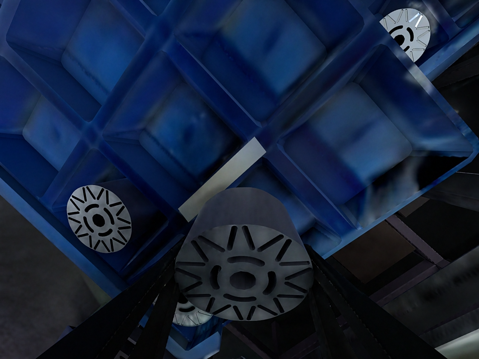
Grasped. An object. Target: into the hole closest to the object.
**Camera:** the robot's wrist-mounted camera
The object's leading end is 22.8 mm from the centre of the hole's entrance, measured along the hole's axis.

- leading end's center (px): x=243, y=229
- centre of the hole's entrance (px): x=262, y=231
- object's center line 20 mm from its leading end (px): x=243, y=249
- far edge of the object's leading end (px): x=242, y=263
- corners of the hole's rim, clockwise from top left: x=188, y=223, x=262, y=153, x=345, y=240, x=262, y=296
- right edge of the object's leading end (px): x=290, y=230
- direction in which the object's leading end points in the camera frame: [0.03, -0.36, 0.93]
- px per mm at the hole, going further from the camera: 1.0
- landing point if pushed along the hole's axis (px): x=245, y=217

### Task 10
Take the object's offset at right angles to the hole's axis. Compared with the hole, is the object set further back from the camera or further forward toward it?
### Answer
Further forward

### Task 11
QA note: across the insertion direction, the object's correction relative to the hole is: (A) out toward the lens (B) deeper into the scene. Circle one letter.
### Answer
B

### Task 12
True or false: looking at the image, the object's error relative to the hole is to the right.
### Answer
False

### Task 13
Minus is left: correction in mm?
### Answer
16.3 mm

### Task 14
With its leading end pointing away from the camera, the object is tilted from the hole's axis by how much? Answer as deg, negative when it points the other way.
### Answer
-11

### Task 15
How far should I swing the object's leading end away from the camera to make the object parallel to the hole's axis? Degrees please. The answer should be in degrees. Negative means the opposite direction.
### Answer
11
